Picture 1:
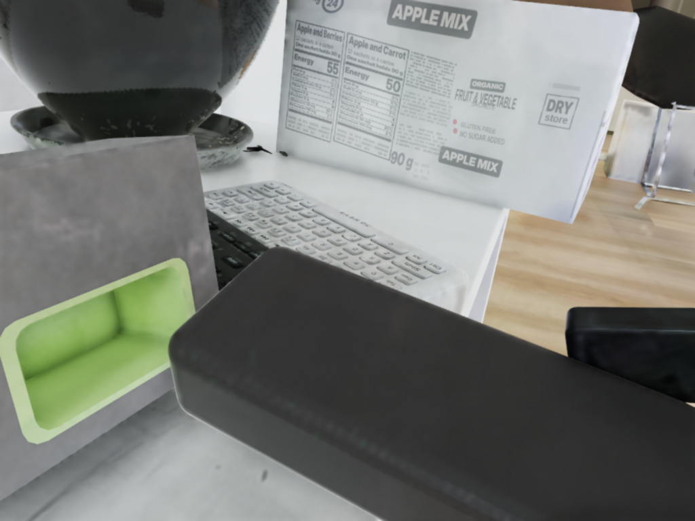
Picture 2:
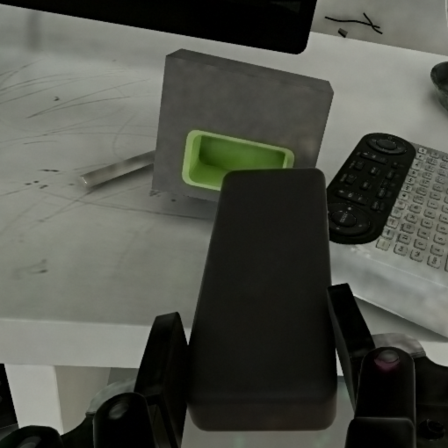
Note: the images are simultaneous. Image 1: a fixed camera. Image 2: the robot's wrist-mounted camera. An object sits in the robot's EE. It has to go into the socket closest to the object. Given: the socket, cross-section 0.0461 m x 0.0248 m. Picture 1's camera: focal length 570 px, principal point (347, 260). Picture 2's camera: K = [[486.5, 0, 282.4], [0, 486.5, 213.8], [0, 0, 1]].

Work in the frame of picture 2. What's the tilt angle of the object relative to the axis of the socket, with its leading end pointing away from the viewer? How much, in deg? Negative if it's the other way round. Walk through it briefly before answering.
Leading end at (275, 186)
50 mm back along its center line: (270, 266)
If it were straight, that would be at (272, 234)
The difference has a component of 34.5 px away from the viewer
At about 2.37 px/mm, that's 34.5 / 2.37 = 14.6 mm
Its rear end leans asin(14.6 / 50) = 17° that way, so its leading end points toward the viewer
So: -17

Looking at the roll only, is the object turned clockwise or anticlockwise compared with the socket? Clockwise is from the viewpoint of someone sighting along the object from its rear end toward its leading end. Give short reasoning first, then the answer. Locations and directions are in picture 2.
Across its leading end, its midline runs from (231, 187) to (320, 185)
Matched to the socket, that would run from (231, 178) to (319, 194)
So it's rolled about 15° anticlockwise
So: Anticlockwise

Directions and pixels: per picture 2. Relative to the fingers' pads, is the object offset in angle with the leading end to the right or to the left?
Right

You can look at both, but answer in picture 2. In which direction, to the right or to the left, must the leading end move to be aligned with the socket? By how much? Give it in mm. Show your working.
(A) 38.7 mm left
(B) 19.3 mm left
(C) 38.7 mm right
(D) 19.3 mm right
Leading end at (275, 186), socket at (237, 167)
Gap along the axis ≈ 17.1 mm
Pushed straight in, it lands at (276, 174)
Its miss has a component of 39.5 px to the right
Scale that way ≈ 2.05 px/mm
Offset = 39.5 / 2.05 = 19.3 mm
So: B

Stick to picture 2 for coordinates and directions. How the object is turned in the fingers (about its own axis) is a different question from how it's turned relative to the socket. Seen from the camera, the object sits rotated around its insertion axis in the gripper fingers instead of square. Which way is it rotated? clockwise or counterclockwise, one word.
clockwise

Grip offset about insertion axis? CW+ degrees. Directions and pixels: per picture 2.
+3°
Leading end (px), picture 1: (224, 317)
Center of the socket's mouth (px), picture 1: (116, 340)
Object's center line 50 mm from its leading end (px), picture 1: (403, 400)
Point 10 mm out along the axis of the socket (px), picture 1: (145, 346)
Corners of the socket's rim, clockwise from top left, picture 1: (10, 331), (177, 262), (192, 346), (40, 437)
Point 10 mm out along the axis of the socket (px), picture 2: (235, 173)
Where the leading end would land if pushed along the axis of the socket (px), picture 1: (175, 309)
